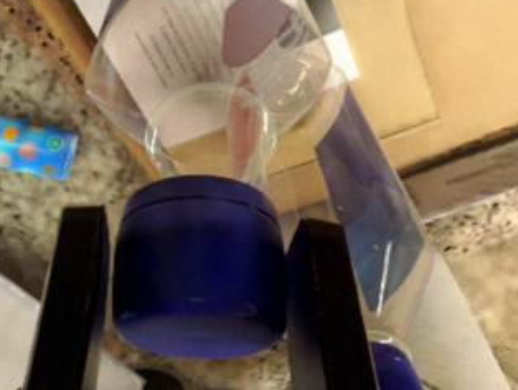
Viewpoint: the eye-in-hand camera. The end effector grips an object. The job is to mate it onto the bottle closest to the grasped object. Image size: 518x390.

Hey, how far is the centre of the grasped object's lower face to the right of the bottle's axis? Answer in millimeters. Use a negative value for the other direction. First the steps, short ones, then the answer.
Leading end at (199, 212), bottle at (213, 196)
Gap along the axis ≈ 7.6 mm
Pushed straight on, it lands at (198, 184)
Its miss has a component of 14.4 px left
Scale that way ≈ 4.77 px/mm
Offset = 14.4 / 4.77 = 3.0 mm
Answer: -3.0

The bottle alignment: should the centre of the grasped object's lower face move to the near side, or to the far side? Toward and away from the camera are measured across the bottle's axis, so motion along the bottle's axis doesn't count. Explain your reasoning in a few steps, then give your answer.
Leading end at (199, 212), bottle at (213, 196)
Gap along the axis ≈ 7.6 mm
Pushed straight on, it lands at (198, 184)
Its miss has a component of 12.7 px to the near side
Scale that way ≈ 3.59 px/mm
Offset = 12.7 / 3.59 = 3.5 mm
Answer: Far side

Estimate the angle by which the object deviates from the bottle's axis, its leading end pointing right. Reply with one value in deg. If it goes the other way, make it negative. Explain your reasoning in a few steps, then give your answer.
Leading end at (199, 212)
20 mm back along its center line: (198, 326)
If it were straight, that would be at (201, 308)
The difference has a component of 4.3 px left
At about 6.1 px/mm, that's 4.3 / 6.1 = 0.7 mm
Its rear end leans asin(0.7 / 20) = 2° that way, so its leading end points right
Answer: 2

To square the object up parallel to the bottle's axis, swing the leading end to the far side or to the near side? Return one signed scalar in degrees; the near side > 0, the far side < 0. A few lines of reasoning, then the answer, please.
If it were straight, the object would be seen about 46° from end-on
It's seen about 64° from end-on
Its rear end leans 64 - 46 = 18° to the far side, so its leading end points to the near side
Answer: -18
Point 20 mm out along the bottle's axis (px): (218, 280)
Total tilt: 18 degrees
